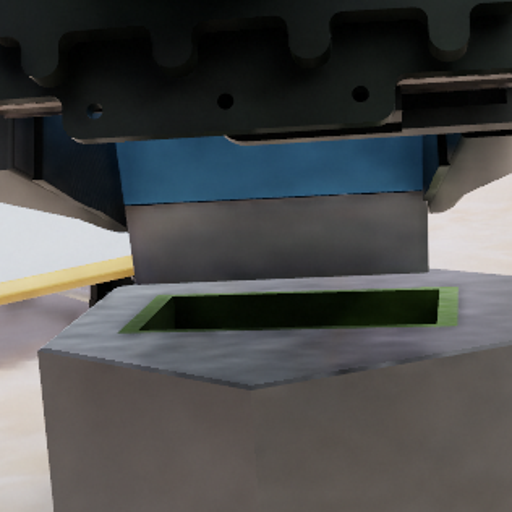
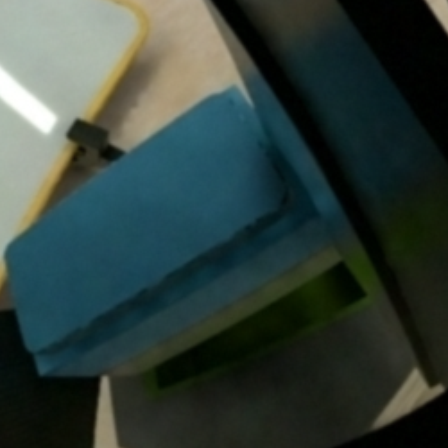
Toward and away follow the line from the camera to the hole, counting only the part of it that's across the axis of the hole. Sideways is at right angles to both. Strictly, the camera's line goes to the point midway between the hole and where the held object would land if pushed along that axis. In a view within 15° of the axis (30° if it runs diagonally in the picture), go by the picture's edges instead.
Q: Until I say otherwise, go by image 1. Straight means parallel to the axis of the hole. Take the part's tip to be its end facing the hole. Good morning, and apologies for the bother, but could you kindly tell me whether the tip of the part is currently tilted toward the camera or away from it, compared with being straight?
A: Away

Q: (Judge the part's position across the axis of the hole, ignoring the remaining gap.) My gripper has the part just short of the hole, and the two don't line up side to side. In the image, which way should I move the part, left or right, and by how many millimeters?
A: Right, 1 mm

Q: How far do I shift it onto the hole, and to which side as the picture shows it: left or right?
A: 1 mm to the right

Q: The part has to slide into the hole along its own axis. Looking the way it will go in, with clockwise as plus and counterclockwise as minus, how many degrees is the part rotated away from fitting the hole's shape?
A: -4°

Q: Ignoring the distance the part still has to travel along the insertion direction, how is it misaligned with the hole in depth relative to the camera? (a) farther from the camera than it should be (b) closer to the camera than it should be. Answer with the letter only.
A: a
